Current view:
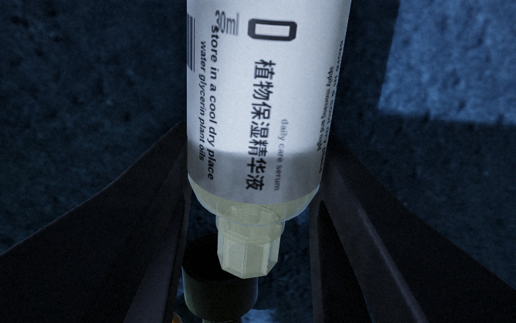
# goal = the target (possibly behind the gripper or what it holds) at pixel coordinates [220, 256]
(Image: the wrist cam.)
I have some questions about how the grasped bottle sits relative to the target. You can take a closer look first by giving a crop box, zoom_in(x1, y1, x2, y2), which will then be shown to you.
zoom_in(90, 3, 410, 323)
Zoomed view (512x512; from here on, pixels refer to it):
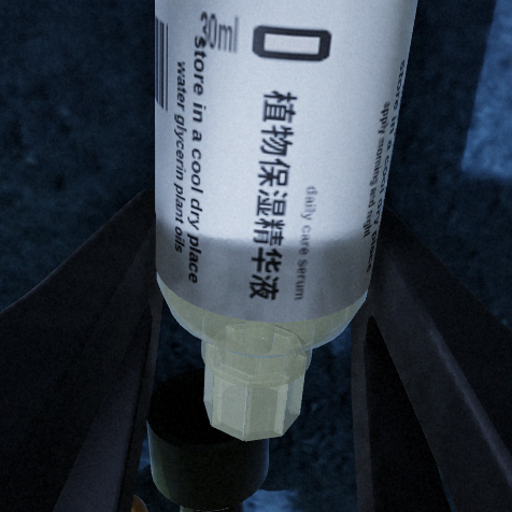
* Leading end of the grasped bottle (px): (251, 407)
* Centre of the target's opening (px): (208, 406)
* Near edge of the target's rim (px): (207, 444)
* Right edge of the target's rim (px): (260, 404)
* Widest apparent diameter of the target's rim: 106 px
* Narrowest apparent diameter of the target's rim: 71 px
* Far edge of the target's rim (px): (208, 372)
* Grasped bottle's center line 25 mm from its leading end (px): (264, 256)
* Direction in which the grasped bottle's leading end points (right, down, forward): [-0.07, 0.87, 0.48]
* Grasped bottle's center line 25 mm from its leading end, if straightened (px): (251, 256)
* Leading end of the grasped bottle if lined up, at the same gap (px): (207, 398)
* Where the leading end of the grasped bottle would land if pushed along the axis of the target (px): (251, 415)

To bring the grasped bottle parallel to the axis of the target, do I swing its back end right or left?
Left

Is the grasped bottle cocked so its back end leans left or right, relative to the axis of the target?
Right

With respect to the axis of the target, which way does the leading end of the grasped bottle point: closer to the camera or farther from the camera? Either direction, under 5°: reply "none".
none

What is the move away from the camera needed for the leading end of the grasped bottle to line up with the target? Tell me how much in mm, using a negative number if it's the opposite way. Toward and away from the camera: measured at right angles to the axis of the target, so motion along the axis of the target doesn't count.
+2.2

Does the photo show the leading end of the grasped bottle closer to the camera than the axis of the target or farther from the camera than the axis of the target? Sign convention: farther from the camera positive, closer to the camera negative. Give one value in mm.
-2.2
